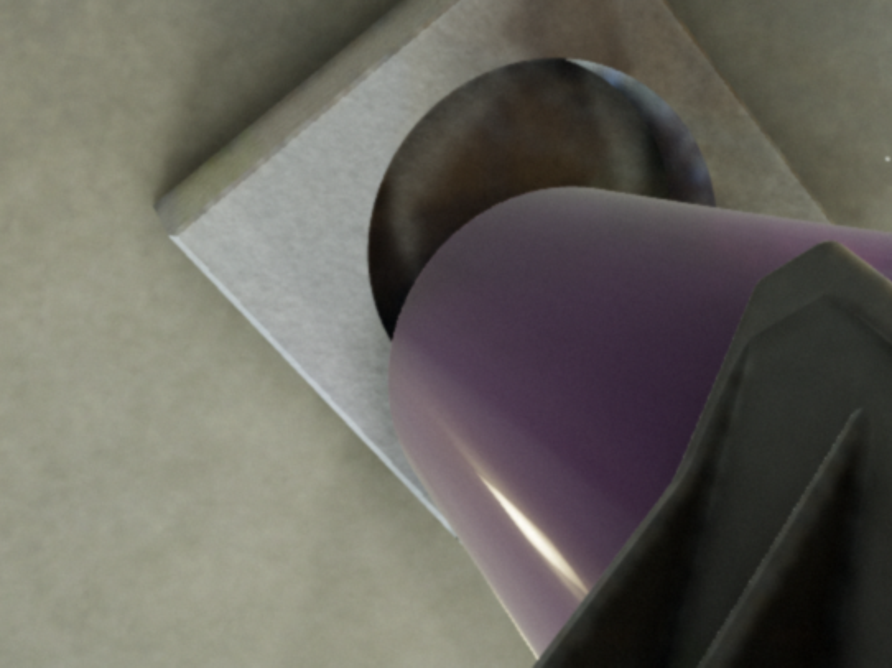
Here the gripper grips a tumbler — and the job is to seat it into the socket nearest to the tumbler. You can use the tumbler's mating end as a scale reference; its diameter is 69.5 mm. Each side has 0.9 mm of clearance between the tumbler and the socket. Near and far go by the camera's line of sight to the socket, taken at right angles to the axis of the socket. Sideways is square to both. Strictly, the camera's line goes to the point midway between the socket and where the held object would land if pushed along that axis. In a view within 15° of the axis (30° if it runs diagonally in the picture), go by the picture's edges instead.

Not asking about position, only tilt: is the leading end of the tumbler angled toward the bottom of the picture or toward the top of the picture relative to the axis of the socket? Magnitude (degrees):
Down, 2°
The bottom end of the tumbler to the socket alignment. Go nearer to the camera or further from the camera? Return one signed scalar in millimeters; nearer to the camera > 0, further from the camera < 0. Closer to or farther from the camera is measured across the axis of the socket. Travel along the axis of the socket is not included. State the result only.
12
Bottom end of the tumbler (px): (559, 359)
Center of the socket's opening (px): (551, 239)
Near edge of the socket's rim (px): (401, 143)
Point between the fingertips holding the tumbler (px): (850, 297)
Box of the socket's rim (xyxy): [368, 58, 716, 420]
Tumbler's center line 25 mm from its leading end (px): (607, 389)
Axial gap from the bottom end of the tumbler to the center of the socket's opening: 6 mm
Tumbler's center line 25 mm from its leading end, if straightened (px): (605, 392)
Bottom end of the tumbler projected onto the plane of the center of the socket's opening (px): (550, 352)
